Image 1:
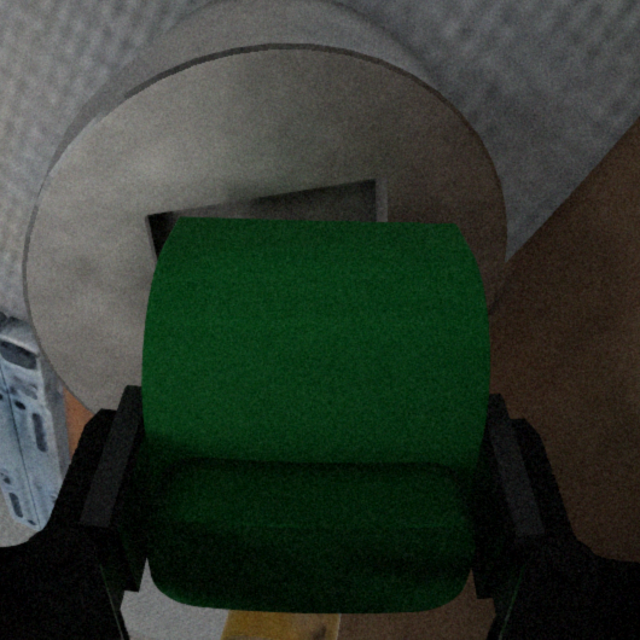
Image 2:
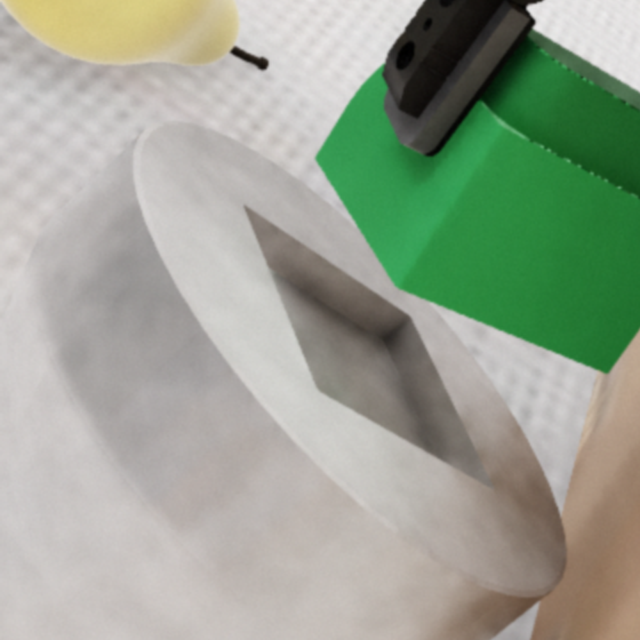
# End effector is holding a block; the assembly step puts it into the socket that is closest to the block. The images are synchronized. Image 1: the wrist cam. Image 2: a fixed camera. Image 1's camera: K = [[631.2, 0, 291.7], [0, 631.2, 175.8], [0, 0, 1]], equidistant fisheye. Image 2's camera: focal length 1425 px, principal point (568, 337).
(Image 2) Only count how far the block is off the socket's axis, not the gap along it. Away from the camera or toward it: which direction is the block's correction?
Toward the camera.
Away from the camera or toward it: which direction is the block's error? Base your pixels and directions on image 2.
Away from the camera.
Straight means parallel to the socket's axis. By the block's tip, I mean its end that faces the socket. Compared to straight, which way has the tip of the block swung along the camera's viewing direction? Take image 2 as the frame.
Away from the camera
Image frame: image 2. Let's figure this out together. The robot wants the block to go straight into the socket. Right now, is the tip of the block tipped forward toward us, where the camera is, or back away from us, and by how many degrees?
Back away from us, 2.8 degrees.
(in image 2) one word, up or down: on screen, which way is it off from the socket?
up
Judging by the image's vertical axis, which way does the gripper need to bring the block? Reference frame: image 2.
Down
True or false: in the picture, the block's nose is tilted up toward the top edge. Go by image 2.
False
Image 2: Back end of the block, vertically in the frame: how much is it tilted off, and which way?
14.7°, up
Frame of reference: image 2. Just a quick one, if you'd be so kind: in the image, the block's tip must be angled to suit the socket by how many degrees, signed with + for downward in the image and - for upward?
-14.7°
